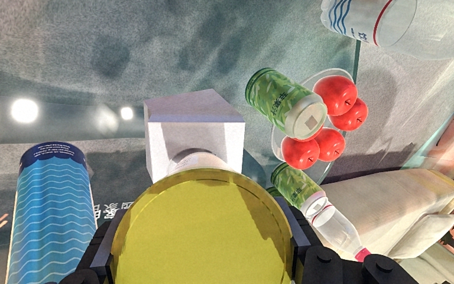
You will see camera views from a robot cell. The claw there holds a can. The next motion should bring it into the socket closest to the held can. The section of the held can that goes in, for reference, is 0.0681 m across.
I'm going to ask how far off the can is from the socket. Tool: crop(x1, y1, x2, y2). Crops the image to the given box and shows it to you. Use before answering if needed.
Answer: crop(100, 64, 320, 284)
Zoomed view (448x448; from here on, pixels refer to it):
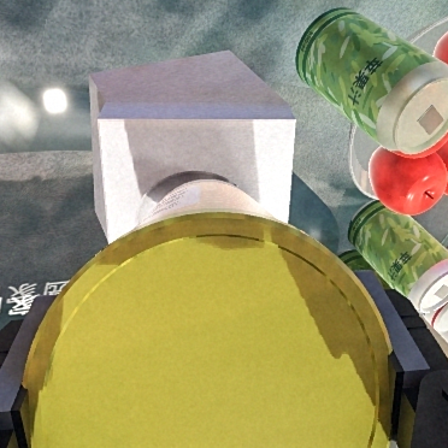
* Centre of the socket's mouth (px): [195, 224]
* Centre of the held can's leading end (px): [207, 238]
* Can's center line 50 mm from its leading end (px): [208, 255]
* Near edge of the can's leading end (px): [206, 178]
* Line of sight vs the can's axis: 9 degrees
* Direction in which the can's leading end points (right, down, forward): [-0.11, 0.00, 0.99]
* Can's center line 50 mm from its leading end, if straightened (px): [209, 296]
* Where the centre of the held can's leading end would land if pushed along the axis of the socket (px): [206, 224]
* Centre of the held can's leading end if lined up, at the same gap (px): [195, 239]

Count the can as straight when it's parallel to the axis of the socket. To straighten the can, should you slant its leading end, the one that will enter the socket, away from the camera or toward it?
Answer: toward

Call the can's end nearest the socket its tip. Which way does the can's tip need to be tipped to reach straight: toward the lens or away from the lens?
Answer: Toward the lens, by 24°.

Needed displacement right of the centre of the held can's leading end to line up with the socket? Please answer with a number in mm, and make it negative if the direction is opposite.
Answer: -6.8

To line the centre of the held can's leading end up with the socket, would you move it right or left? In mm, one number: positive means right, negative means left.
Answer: -6.8
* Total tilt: 24 degrees
